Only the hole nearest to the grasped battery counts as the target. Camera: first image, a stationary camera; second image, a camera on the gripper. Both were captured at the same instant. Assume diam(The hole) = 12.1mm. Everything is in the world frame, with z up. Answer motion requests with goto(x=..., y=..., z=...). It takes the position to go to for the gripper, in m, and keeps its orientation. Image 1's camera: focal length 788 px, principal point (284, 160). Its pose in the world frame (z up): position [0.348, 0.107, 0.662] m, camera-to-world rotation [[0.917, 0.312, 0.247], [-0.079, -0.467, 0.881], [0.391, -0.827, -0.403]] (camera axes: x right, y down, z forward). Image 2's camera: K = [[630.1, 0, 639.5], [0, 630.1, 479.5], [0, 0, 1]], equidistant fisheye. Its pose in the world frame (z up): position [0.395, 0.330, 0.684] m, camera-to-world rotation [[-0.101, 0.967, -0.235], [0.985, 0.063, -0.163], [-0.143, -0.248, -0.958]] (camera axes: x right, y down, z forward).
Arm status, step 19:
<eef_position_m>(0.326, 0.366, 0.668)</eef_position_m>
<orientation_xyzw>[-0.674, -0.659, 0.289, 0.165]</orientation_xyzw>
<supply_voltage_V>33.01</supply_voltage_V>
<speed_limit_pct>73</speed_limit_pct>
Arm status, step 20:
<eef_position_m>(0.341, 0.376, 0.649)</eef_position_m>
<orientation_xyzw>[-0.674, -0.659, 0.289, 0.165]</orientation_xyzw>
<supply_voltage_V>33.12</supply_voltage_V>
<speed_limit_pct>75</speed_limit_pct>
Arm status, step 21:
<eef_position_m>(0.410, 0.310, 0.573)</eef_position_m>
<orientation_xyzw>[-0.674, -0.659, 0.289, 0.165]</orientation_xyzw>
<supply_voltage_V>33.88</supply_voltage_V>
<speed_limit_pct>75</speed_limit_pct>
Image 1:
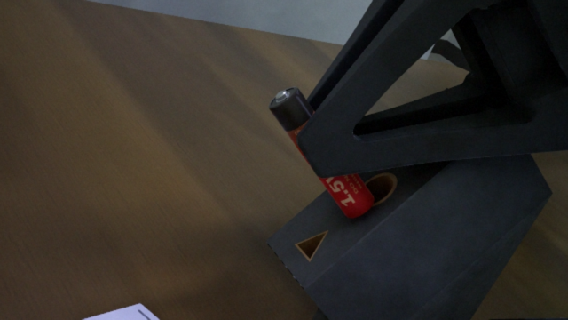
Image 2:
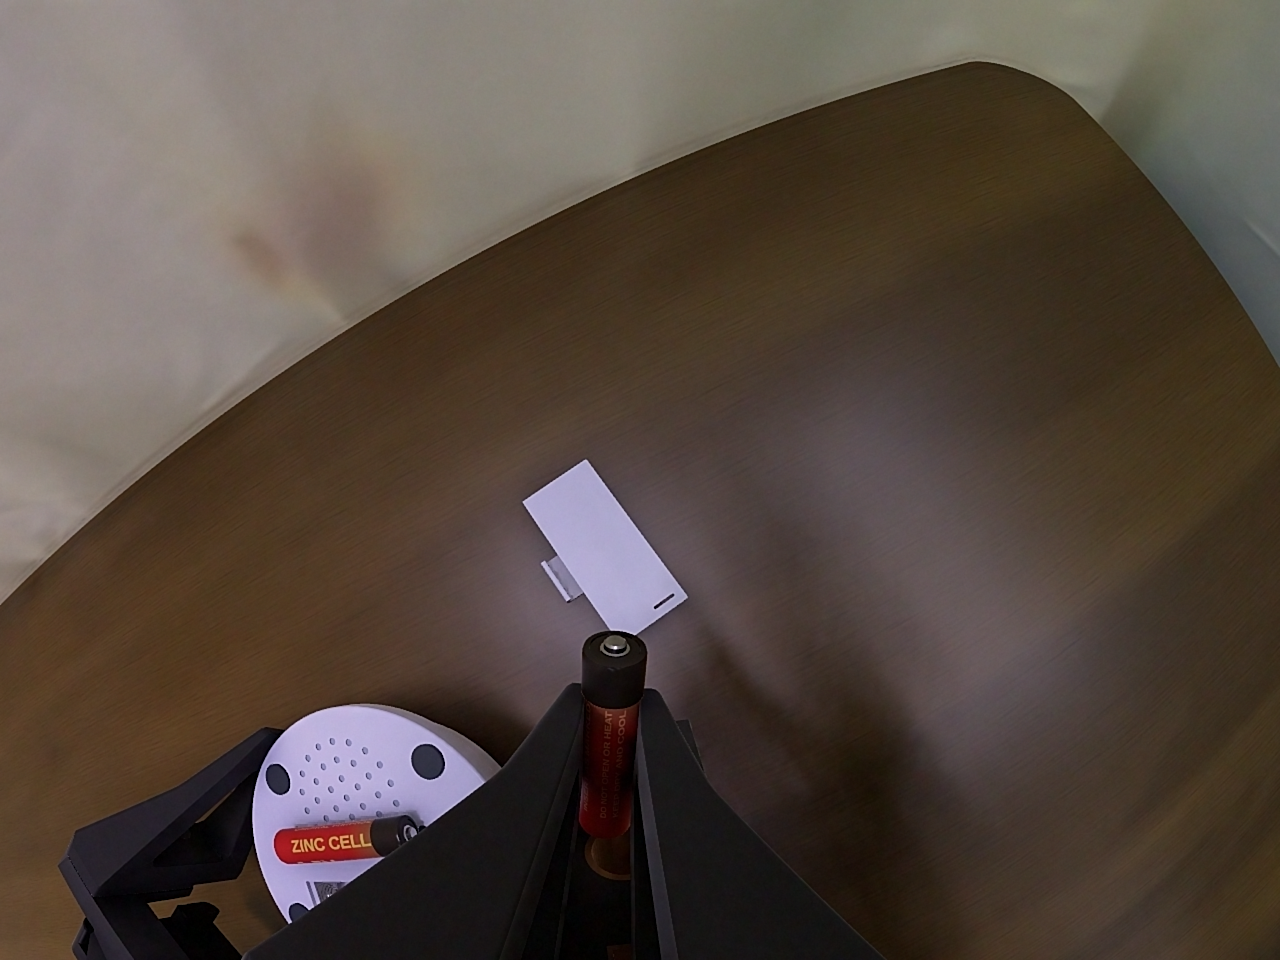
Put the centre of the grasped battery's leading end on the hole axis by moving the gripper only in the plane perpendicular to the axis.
goto(x=0.413, y=0.315, z=0.578)

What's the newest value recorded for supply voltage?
33.88 V

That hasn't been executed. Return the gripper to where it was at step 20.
goto(x=0.341, y=0.376, z=0.649)
